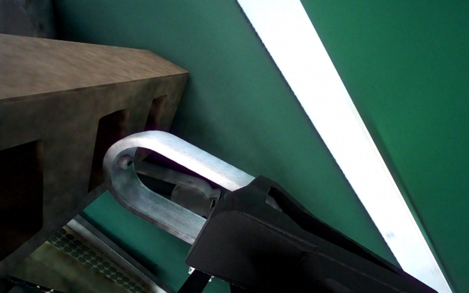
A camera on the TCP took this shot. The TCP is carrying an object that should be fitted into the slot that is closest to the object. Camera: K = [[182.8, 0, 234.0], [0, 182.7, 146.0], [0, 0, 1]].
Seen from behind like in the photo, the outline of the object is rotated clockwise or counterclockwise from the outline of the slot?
clockwise
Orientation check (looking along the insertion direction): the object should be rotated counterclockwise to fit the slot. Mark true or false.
True
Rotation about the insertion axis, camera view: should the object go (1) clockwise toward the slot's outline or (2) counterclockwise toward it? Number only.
2
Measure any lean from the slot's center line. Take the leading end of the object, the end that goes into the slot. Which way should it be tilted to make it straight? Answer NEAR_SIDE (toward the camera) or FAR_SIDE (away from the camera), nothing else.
NEAR_SIDE
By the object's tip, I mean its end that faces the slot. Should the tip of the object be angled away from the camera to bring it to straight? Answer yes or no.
no
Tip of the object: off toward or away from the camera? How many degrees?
Away, 4°
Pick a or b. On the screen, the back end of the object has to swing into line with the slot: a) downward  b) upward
b
